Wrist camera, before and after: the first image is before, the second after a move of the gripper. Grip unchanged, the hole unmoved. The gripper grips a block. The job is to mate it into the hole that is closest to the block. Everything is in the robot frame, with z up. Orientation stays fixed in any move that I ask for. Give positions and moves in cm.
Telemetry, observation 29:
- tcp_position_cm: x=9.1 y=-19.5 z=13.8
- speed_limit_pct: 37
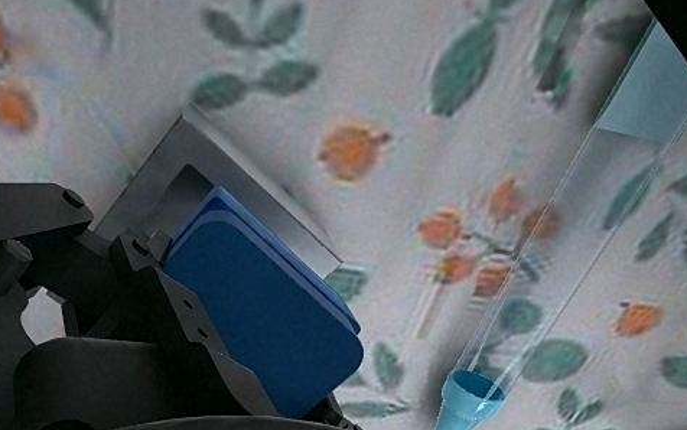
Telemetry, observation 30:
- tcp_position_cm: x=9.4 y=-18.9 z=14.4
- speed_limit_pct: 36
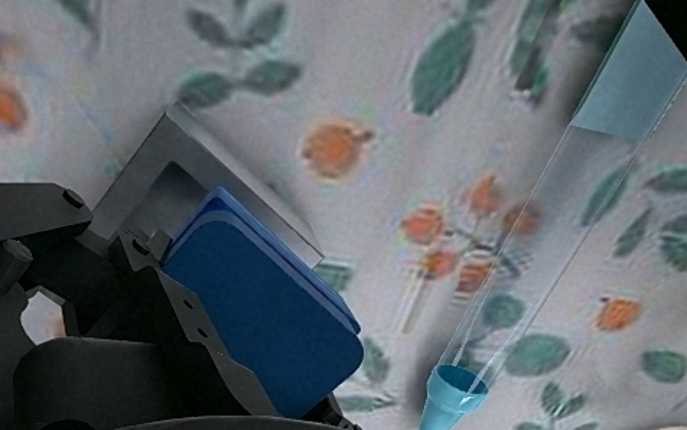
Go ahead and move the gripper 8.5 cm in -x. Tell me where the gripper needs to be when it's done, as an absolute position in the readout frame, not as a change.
x=0.9 y=-18.9 z=14.4
